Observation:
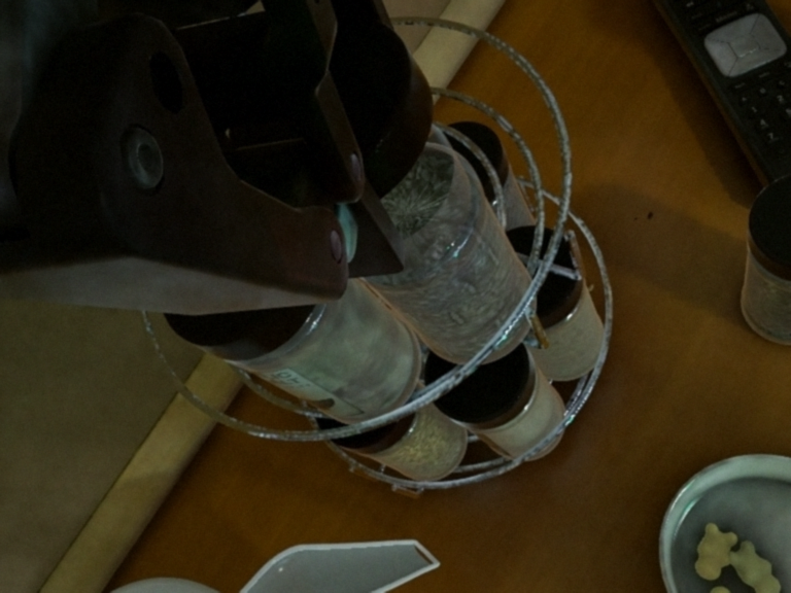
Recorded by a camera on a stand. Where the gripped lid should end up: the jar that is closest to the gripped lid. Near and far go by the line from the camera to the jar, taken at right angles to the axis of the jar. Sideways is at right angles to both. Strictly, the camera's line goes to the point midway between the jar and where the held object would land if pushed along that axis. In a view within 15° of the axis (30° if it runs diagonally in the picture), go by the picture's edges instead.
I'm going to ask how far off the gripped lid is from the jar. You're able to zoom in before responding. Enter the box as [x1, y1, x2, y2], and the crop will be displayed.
[150, 0, 520, 370]
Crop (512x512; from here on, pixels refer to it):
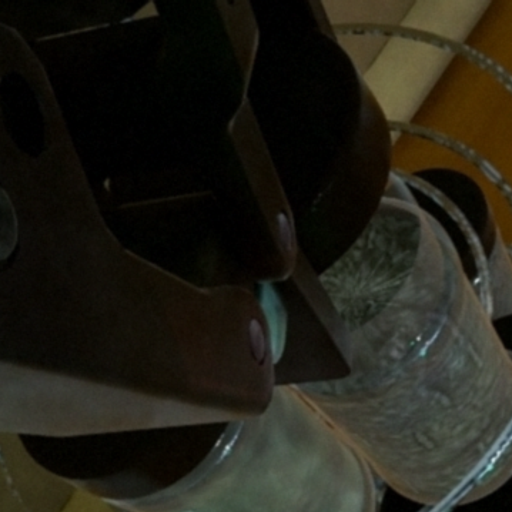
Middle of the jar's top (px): (346, 288)
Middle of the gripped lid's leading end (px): (265, 185)
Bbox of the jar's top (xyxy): [247, 193, 454, 390]
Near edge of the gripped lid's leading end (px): (329, 269)
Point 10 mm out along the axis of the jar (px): (326, 262)
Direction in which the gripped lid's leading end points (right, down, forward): [0.42, 0.36, 0.83]
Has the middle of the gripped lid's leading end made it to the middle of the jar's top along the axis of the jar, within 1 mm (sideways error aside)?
No
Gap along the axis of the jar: 36.2 mm
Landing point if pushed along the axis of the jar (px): (347, 293)
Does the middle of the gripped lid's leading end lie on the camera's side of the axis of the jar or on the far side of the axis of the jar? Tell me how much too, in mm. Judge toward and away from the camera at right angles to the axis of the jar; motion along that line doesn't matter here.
Camera's side, 1.0 mm
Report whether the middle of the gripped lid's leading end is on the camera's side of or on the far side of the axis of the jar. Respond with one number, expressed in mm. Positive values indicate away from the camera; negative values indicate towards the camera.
-1.0
